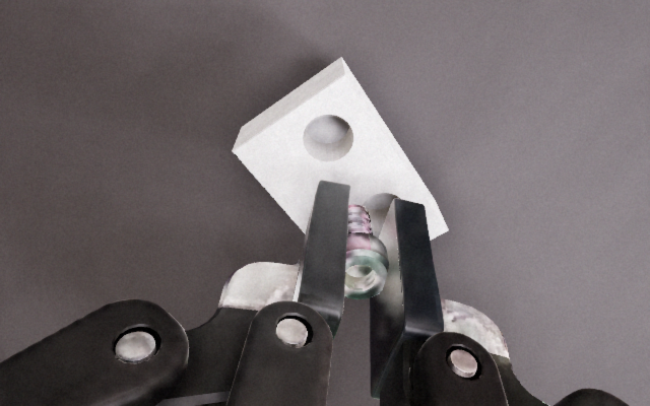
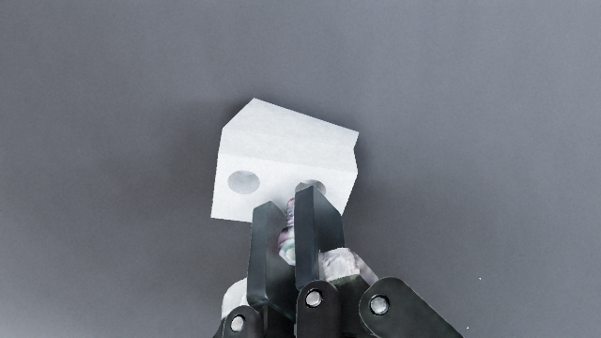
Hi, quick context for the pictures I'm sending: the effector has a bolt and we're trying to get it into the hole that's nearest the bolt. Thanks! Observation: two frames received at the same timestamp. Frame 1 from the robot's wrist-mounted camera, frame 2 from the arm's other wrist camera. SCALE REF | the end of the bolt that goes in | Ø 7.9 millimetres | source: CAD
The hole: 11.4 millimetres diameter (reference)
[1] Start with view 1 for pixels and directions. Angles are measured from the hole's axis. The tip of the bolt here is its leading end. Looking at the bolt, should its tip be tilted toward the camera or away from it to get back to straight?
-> toward

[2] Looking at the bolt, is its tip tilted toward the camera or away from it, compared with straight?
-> away

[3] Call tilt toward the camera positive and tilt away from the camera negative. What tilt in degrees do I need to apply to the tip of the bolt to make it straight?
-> +3°

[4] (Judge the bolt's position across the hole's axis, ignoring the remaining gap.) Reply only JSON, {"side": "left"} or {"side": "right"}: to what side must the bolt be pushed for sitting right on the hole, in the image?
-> {"side": "right"}

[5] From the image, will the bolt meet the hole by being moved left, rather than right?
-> No
